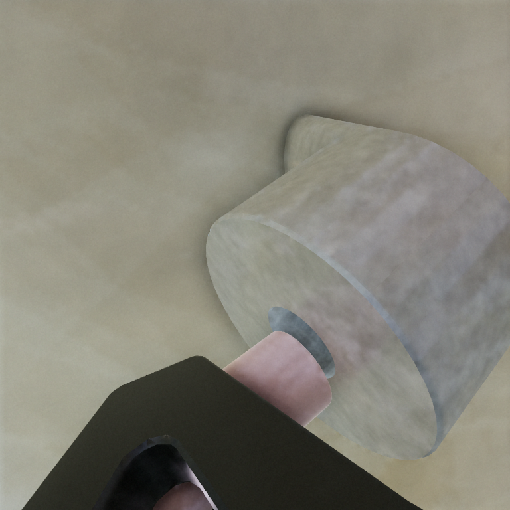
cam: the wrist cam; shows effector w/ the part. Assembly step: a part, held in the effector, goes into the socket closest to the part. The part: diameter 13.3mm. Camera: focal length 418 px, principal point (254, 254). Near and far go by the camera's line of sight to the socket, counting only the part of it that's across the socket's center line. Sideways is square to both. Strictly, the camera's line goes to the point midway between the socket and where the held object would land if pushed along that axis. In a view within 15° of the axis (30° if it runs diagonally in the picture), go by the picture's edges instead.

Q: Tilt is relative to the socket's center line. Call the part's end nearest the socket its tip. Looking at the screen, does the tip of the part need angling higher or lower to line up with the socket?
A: Higher
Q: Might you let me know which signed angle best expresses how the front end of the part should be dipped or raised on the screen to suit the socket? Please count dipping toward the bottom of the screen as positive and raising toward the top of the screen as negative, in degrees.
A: -5°
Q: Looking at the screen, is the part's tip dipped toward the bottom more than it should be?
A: Yes
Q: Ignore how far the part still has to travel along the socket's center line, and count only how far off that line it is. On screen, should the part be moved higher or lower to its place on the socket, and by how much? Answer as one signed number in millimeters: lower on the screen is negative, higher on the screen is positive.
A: +2.7 mm
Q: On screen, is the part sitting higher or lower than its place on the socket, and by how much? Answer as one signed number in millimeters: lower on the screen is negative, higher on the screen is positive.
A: -2.7 mm
